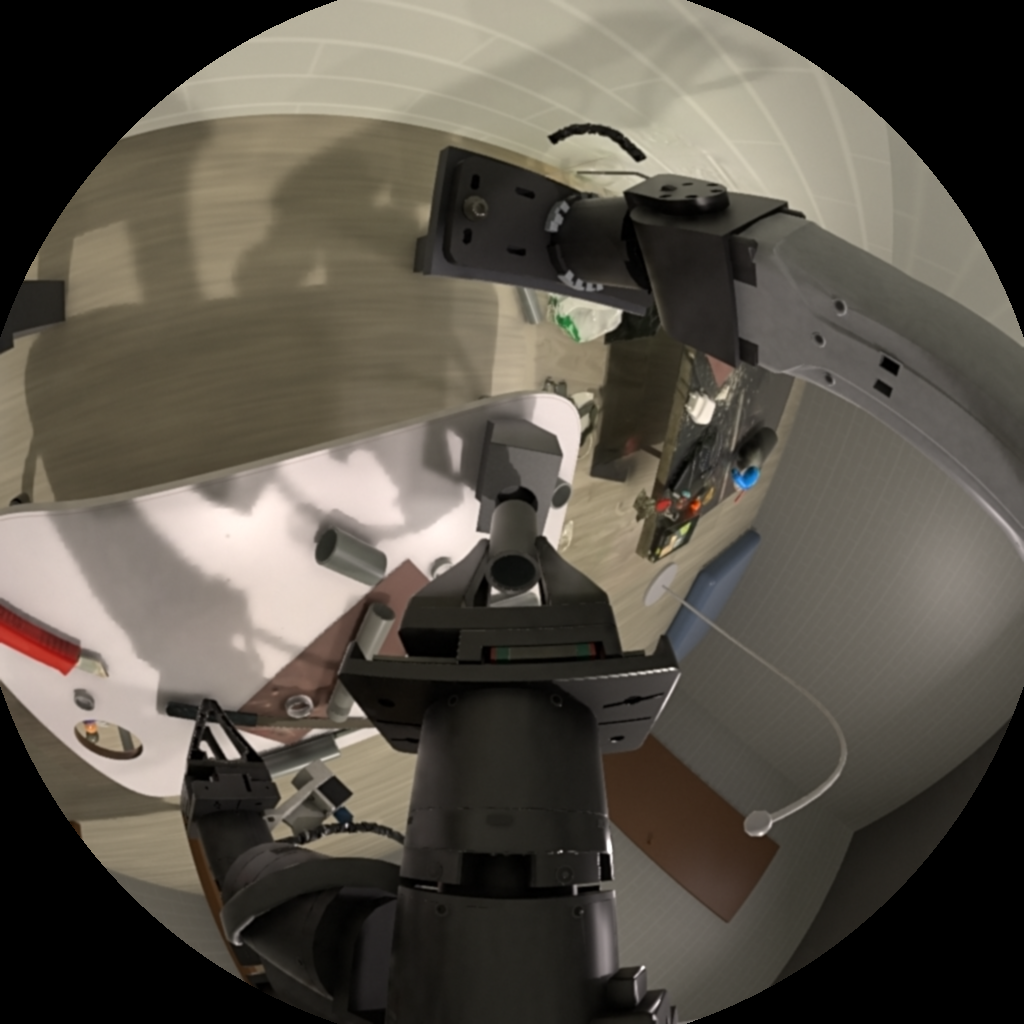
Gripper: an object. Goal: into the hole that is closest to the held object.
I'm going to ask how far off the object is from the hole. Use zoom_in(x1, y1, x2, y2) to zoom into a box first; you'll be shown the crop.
zoom_in(440, 440, 610, 610)
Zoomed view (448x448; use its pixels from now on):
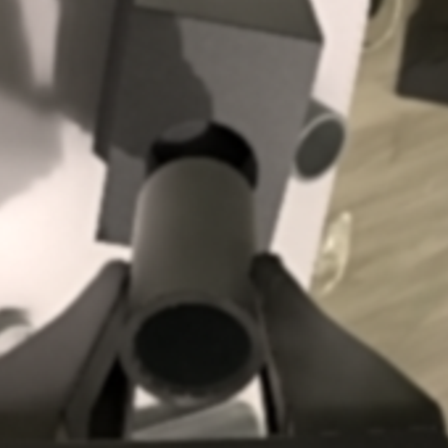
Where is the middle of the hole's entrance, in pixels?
(201, 173)
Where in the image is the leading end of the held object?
(197, 210)
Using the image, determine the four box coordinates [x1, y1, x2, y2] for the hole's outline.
[143, 120, 258, 222]
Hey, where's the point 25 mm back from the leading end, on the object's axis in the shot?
(194, 273)
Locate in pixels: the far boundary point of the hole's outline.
(200, 223)
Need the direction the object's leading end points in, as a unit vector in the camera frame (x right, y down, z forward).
[0.02, -0.48, 0.88]
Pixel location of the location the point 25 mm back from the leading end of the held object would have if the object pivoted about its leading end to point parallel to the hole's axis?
(196, 273)
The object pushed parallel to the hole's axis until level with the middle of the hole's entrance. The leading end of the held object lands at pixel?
(197, 164)
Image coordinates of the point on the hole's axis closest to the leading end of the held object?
(201, 219)
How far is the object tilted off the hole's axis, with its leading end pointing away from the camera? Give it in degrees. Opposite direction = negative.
0.0
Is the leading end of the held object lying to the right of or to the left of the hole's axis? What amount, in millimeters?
0.9 mm left
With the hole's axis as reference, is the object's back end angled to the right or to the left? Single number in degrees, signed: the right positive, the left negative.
-0.7
